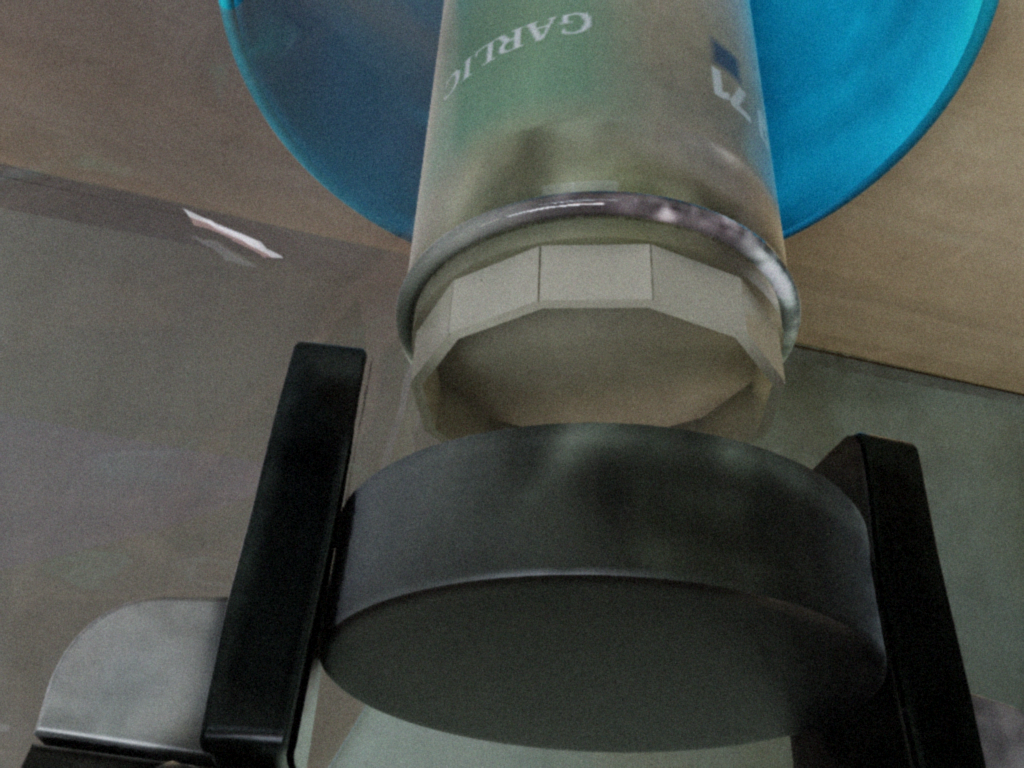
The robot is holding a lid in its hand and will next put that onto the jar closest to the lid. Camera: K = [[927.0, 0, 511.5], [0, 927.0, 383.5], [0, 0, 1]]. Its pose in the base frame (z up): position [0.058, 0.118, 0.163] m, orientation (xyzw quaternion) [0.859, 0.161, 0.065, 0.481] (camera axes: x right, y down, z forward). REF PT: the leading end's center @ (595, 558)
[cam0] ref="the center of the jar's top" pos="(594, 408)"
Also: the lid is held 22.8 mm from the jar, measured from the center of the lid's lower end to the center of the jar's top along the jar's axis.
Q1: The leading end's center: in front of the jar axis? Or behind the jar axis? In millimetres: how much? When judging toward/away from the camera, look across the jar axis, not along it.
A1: 10 mm in front
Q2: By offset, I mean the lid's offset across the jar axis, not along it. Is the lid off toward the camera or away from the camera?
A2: toward the camera
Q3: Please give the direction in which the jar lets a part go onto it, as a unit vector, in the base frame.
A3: [0.00, 0.00, -1.00]
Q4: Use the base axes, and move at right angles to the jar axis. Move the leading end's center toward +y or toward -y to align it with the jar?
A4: -y
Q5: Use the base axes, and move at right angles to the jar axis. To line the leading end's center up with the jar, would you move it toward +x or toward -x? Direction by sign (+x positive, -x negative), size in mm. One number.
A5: +4
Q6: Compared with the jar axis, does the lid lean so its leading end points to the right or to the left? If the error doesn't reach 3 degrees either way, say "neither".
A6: neither
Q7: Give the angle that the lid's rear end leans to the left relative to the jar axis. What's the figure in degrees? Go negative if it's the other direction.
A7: 0
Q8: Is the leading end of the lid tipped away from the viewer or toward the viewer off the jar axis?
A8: Away
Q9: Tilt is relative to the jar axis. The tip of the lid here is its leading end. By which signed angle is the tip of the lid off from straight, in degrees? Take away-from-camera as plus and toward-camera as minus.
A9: +3°
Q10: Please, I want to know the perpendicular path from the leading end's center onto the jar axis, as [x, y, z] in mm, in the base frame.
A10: [4.1, -9.1, 0.0]
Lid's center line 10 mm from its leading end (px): (595, 660)
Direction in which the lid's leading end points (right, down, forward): [0.05, -0.82, 0.57]
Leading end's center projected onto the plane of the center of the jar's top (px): (594, 362)
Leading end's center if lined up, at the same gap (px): (595, 593)
